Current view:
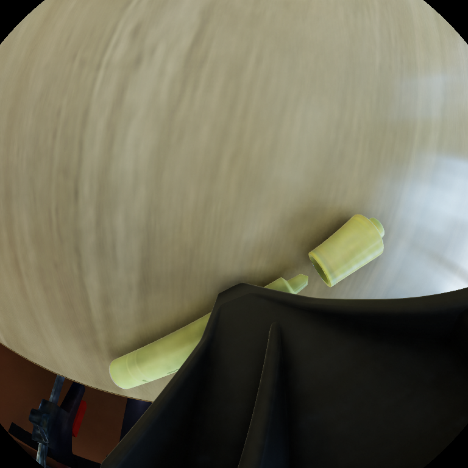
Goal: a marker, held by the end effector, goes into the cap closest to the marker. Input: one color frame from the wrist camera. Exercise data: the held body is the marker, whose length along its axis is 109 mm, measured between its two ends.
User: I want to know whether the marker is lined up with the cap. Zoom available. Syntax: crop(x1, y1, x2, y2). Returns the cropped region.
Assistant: crop(270, 220, 370, 320)
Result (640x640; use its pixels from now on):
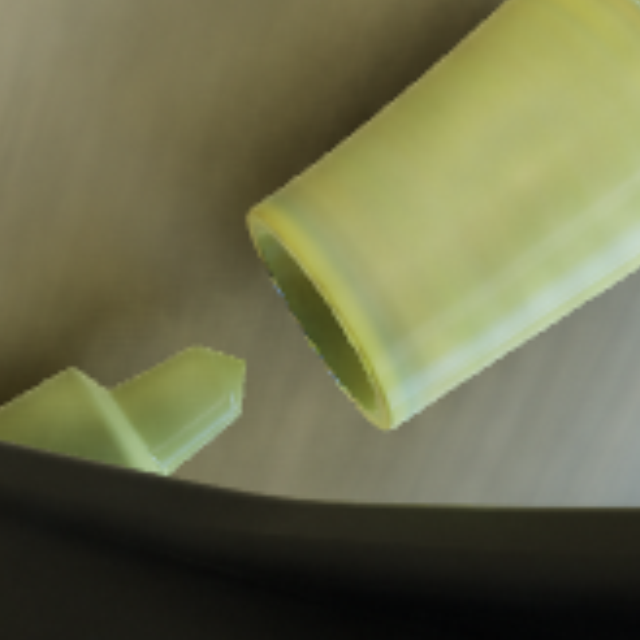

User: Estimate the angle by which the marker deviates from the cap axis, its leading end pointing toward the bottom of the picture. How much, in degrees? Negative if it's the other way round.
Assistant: -1

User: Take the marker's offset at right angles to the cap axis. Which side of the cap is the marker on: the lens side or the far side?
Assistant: the far side

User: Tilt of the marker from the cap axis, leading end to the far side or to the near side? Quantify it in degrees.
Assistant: far side, 1°
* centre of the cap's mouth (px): (317, 322)
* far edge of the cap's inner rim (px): (304, 330)
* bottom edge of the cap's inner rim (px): (374, 412)
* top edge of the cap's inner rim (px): (259, 232)
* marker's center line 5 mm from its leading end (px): (177, 407)
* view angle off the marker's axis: 84°
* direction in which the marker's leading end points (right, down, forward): [0.83, -0.56, -0.08]
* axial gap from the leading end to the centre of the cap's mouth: 0.0045 m
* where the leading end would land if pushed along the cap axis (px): (305, 319)
